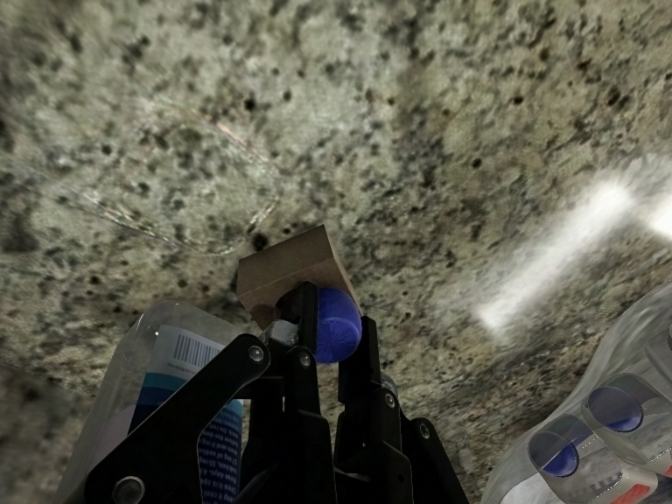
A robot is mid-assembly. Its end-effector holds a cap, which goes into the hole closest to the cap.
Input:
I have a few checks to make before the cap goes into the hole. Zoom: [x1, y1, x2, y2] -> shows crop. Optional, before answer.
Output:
[220, 240, 390, 410]
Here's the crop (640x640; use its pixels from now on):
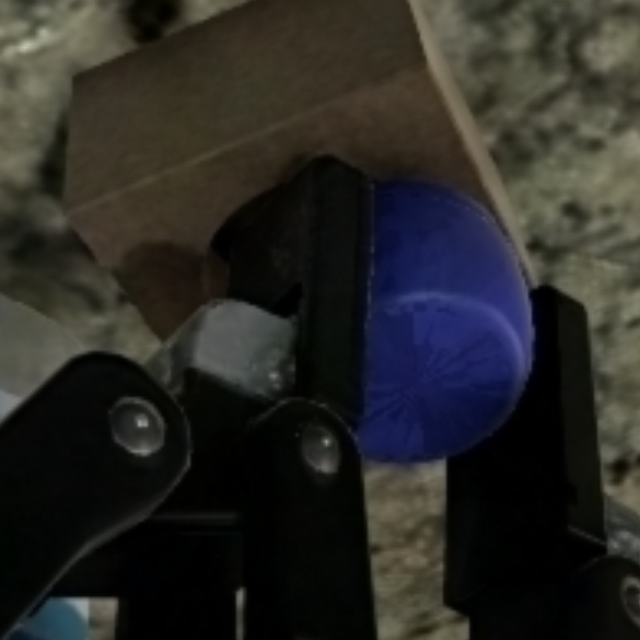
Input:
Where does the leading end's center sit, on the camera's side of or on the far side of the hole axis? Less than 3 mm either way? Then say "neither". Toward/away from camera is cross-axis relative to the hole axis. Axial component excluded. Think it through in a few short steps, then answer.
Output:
Leading end at (395, 270), hole at (323, 268)
Gap along the axis ≈ 3.2 mm
Pushed straight in, it lands at (392, 253)
Its miss has a component of 0.6 px towards the camera
Scale that way ≈ 5.45 px/mm
Offset = 0.6 / 5.45 = 0.1 mm
Final answer: neither
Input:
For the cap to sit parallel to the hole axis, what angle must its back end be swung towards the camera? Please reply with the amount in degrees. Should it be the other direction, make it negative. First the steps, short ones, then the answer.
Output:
Leading end at (395, 270)
20 mm back along its center line: (415, 365)
If it were straight, that would be at (421, 383)
The difference has a component of 17.3 px towards the camera
At about 5.67 px/mm, that's 17.3 / 5.67 = 3.1 mm
Its back end leans asin(3.1 / 20) = 9° that way, so its leading end points away from the camera
Final answer: -9
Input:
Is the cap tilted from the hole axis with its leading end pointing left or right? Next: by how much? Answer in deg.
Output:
1° right
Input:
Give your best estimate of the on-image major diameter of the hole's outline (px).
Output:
242
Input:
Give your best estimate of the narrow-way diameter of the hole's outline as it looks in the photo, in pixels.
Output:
176
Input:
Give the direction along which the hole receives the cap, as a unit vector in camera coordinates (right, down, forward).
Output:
[-0.18, -0.55, 0.81]
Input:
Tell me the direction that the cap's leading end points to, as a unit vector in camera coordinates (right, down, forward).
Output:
[-0.15, -0.42, 0.89]
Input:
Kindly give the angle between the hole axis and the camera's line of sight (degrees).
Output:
43
